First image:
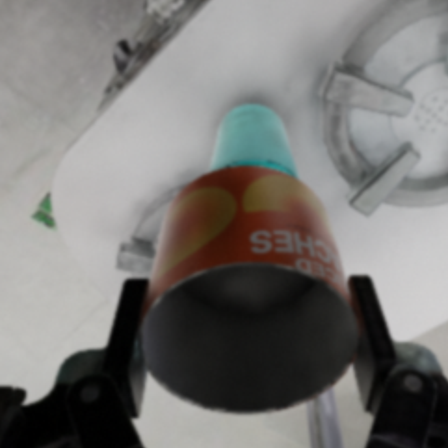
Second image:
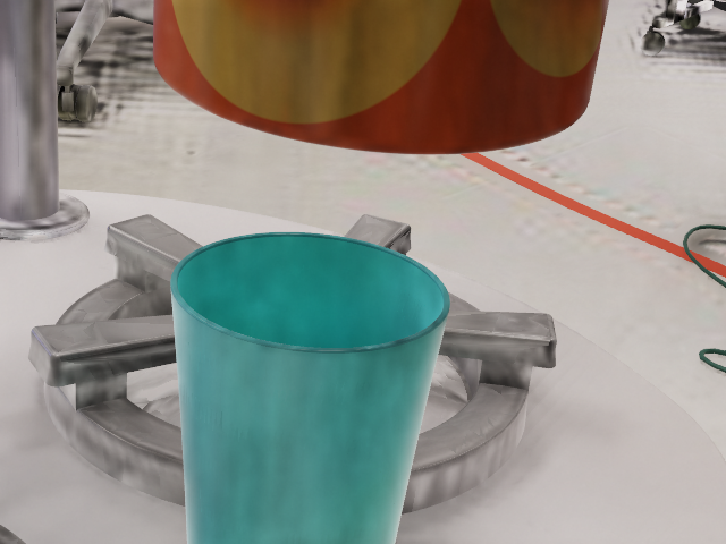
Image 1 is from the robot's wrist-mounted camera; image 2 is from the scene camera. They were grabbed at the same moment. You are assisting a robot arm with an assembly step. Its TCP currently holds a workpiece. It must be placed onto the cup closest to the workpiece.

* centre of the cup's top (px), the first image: (254, 205)
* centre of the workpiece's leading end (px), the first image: (246, 239)
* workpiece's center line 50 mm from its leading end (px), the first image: (250, 335)
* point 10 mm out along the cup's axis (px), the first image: (254, 218)
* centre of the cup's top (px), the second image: (311, 284)
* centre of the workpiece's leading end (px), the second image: (371, 74)
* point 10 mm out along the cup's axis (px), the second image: (316, 231)
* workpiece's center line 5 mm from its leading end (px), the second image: (375, 42)
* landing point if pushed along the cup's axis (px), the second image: (347, 317)
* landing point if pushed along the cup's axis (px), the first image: (246, 181)

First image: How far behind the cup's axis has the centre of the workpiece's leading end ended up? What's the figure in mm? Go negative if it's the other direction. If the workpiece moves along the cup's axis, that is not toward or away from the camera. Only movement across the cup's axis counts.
-12.9

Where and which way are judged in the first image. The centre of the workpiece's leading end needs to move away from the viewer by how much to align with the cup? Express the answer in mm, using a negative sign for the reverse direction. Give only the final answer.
12.9

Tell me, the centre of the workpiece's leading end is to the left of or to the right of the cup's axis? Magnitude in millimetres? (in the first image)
left, 3.4 mm

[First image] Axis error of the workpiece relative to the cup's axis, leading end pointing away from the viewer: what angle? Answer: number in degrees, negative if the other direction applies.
4

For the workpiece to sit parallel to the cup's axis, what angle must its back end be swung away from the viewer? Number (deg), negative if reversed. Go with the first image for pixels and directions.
4

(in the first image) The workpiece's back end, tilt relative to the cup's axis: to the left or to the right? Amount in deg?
right, 1°

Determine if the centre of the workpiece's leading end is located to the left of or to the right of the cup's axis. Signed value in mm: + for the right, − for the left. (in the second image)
6.6
